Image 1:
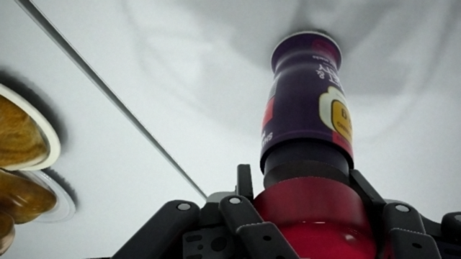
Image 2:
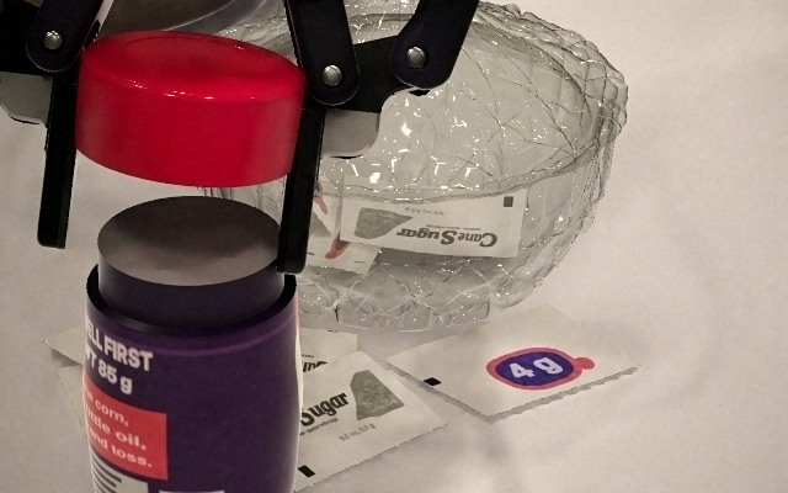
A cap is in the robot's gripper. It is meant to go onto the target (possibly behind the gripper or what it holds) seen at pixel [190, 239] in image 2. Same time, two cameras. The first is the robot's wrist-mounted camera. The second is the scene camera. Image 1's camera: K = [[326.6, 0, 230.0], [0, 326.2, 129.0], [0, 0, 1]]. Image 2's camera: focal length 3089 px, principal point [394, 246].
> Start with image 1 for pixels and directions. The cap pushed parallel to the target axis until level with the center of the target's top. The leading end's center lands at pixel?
[304, 179]
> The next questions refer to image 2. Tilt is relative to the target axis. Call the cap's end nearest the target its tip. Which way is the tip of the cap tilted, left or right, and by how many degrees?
Left, 7 degrees
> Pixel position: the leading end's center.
[184, 149]
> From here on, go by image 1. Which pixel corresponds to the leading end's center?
[304, 216]
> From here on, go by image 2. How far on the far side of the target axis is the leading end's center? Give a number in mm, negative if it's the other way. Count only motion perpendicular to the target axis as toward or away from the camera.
5.8
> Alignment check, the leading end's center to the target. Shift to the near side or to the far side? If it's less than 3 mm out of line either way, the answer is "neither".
near side
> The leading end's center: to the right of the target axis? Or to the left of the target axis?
left
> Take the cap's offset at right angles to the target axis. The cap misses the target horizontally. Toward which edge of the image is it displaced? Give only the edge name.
left
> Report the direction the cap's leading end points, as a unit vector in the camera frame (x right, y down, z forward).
[-0.13, 0.93, 0.33]
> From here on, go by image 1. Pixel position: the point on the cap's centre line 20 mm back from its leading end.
[311, 257]
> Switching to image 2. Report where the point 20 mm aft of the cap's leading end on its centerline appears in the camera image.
[194, 64]
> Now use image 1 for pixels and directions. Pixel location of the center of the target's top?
[305, 186]
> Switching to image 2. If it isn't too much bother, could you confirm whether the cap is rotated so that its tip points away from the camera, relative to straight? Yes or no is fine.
No
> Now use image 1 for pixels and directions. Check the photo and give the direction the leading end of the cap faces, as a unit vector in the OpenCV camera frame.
[0.04, -0.61, 0.79]
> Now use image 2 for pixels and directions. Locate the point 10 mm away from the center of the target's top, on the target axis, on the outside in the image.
[190, 200]
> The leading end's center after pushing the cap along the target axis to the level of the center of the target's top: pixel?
[185, 227]
